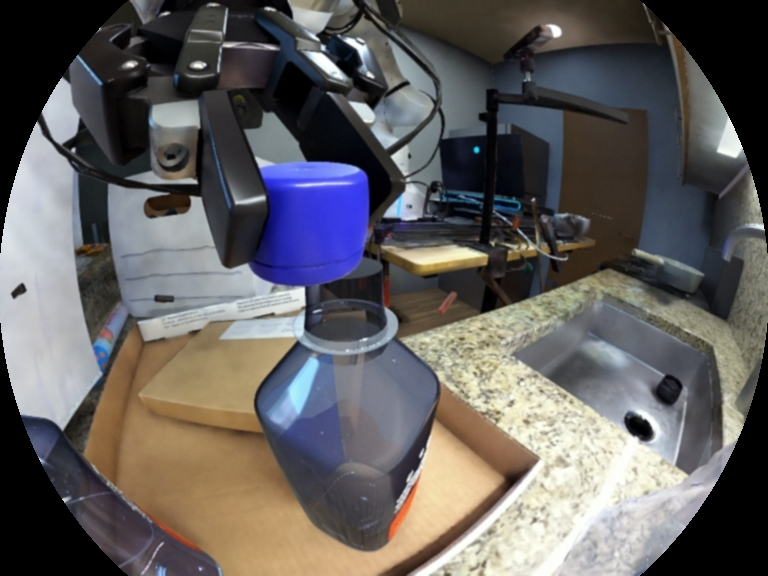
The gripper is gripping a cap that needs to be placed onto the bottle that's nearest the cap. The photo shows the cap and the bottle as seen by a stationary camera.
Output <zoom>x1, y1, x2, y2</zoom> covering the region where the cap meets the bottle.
<zoom>150, 60, 470, 380</zoom>
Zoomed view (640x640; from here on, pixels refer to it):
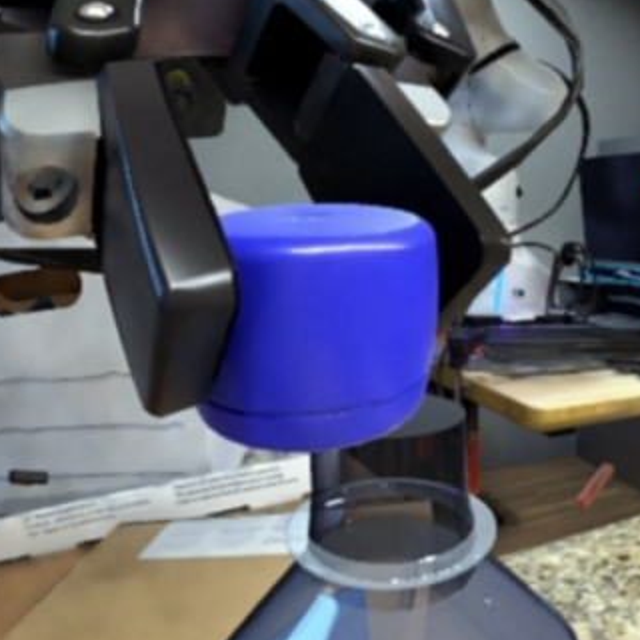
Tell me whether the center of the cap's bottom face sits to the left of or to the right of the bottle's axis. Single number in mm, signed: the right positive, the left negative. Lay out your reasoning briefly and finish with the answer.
Bottom at (310, 391), bottle at (387, 411)
Gap along the axis ≈ 5.3 mm
Pushed straight on, it lands at (312, 431)
Its miss has a component of 75.2 px to the left
Scale that way ≈ 7.3 px/mm
Offset = 75.2 / 7.3 = 10.3 mm
So: -10.3
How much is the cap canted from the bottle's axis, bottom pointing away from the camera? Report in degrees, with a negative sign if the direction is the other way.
12
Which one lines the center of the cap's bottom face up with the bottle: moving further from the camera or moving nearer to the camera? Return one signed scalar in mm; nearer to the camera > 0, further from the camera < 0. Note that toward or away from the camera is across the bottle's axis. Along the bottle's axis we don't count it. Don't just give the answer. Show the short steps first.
Bottom at (310, 391), bottle at (387, 411)
Gap along the axis ≈ 5.3 mm
Pushed straight on, it lands at (312, 431)
Its miss has a component of 17.3 px nearer to the camera
Scale that way ≈ 2.27 px/mm
Offset = 17.3 / 2.27 = 7.6 mm
So: -7.6
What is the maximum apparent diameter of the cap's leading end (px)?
230 px
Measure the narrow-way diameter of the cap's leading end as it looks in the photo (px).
107 px
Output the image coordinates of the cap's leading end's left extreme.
(199, 396)
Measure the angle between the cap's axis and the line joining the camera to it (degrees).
63°
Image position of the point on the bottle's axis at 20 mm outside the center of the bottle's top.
(386, 270)
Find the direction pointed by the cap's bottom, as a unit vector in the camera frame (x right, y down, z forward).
[-0.09, 0.83, 0.55]
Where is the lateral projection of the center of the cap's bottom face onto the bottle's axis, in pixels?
(386, 374)
